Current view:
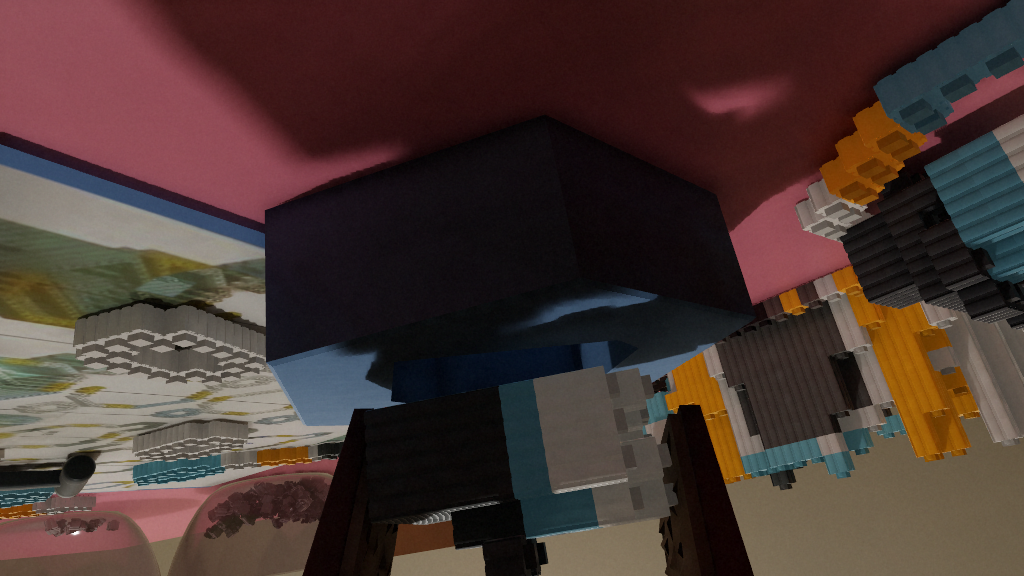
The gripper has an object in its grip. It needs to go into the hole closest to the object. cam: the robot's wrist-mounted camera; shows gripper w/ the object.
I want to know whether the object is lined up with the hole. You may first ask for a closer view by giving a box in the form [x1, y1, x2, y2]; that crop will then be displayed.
[210, 56, 730, 576]
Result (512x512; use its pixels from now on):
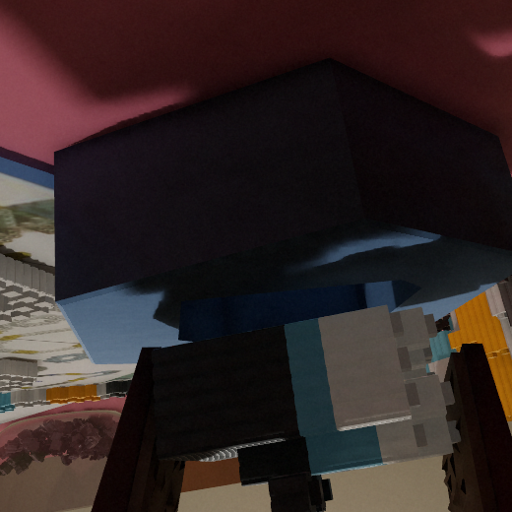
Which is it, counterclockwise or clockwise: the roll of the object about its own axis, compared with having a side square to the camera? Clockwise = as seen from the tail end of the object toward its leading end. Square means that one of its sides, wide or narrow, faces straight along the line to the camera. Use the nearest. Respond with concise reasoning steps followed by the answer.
Across its leading end, its midline runs from (191, 366) to (428, 322)
Square to the camera, that would run from (187, 364) to (427, 325)
So it's rolled about 7° counterclockwise
So: counterclockwise
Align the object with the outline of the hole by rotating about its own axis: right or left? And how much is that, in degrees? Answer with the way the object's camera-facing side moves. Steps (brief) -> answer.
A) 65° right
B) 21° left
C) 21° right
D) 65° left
Across its leading end, its midline runs from (191, 366) to (428, 322)
Matched to the hole, that would run from (184, 357) to (419, 333)
So it's rolled about 21° left
So: C
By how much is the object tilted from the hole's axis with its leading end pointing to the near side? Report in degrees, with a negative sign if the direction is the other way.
-2
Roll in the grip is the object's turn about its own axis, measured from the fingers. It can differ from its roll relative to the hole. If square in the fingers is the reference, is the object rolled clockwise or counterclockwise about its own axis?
counterclockwise
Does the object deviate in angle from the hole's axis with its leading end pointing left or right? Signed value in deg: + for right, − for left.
1
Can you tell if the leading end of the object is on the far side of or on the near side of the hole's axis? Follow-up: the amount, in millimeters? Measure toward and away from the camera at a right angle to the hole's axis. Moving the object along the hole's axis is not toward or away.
9.0 mm to the near side
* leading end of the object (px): (307, 344)
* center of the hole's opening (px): (294, 317)
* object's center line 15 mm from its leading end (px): (320, 425)
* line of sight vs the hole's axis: 77°
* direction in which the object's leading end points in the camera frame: [-0.15, -0.91, 0.39]
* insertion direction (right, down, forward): [-0.16, -0.92, 0.37]
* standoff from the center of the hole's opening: 7.8 mm
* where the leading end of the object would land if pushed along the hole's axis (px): (301, 305)
